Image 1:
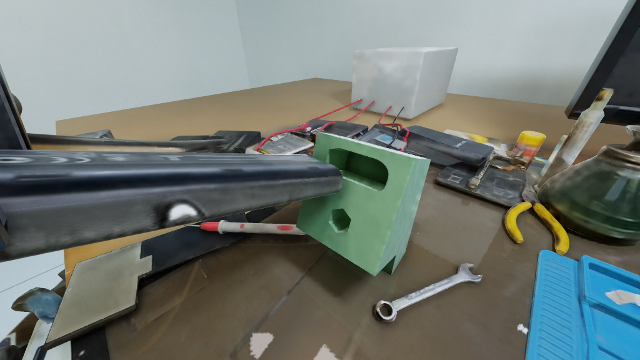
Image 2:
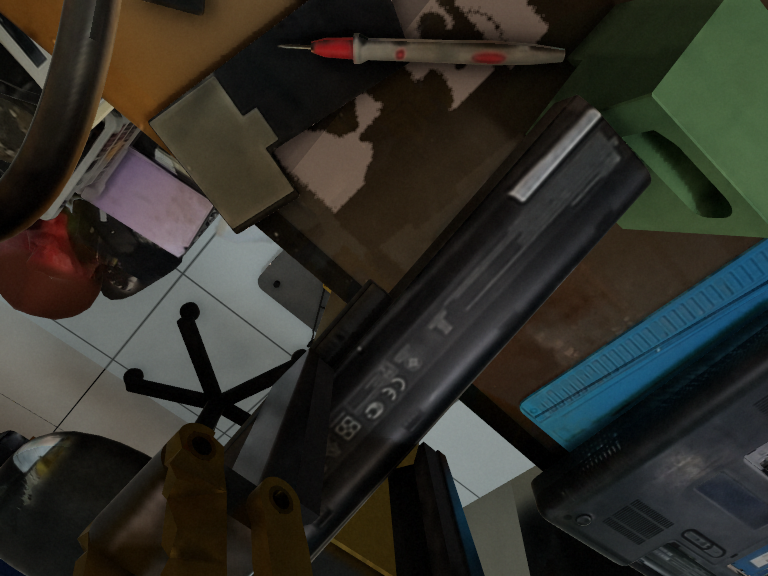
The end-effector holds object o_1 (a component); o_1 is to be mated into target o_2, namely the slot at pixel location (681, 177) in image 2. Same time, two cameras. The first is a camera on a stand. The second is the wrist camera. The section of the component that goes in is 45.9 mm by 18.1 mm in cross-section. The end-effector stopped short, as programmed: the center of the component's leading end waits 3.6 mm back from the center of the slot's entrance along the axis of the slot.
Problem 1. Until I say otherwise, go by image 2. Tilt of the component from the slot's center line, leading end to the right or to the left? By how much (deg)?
4° right
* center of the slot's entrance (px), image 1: (354, 167)
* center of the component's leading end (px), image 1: (318, 171)
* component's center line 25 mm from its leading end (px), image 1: (292, 173)
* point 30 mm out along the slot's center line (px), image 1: (329, 168)
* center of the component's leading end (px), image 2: (608, 142)
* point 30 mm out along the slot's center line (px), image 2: (629, 243)
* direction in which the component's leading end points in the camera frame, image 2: [0.66, -0.75, -0.05]
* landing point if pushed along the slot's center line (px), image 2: (614, 134)
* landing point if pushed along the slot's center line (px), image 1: (320, 171)
